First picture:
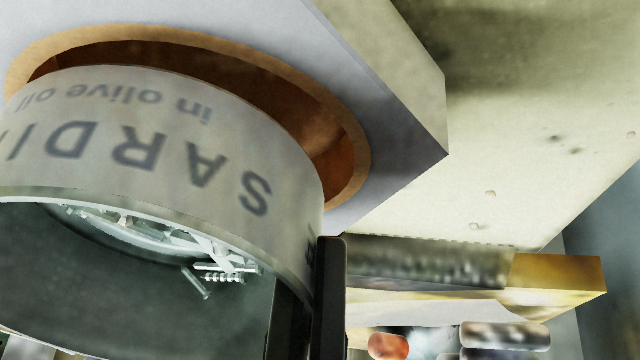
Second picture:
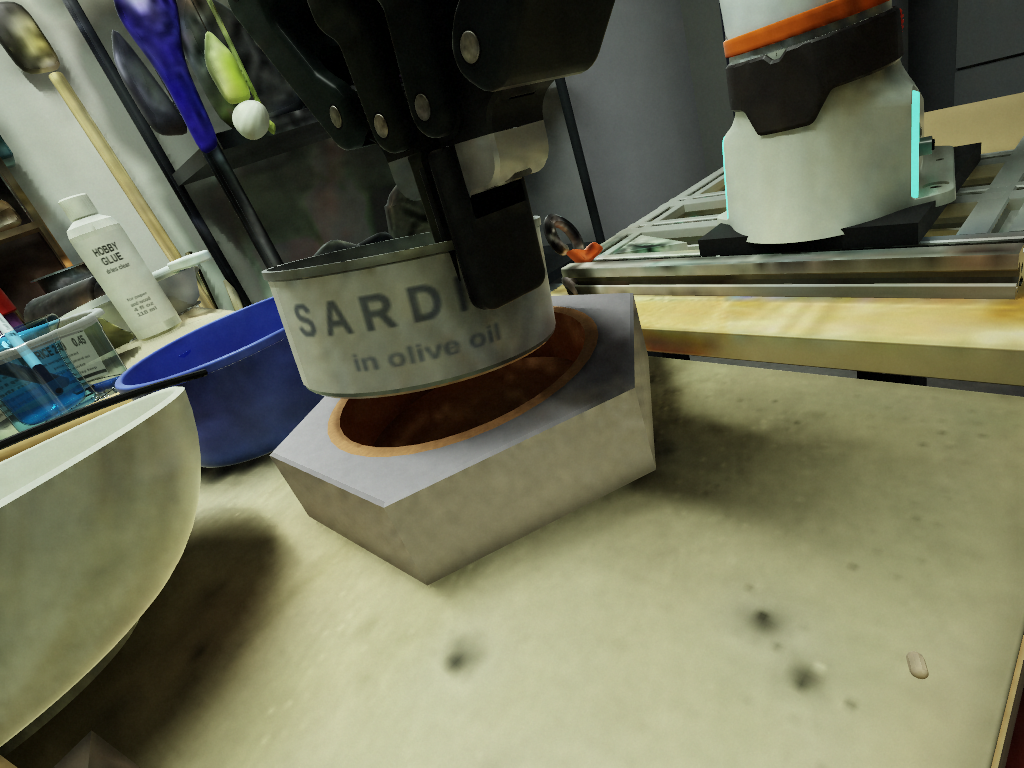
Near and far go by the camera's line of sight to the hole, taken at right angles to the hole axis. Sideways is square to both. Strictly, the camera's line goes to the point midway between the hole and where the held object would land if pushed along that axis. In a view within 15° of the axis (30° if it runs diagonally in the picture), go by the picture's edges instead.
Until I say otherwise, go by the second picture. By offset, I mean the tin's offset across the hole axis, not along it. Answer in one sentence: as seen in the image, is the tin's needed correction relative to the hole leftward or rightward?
Its needed correction is rightward.

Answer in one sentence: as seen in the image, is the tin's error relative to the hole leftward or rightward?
Its error is leftward.

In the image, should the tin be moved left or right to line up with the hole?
Right

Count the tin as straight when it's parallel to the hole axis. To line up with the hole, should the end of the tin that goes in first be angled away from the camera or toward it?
away

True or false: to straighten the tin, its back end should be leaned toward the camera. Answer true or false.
true

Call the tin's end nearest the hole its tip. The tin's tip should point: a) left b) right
b

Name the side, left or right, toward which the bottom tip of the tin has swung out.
left

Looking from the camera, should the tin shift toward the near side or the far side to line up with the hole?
Near side

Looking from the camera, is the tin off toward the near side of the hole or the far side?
Far side
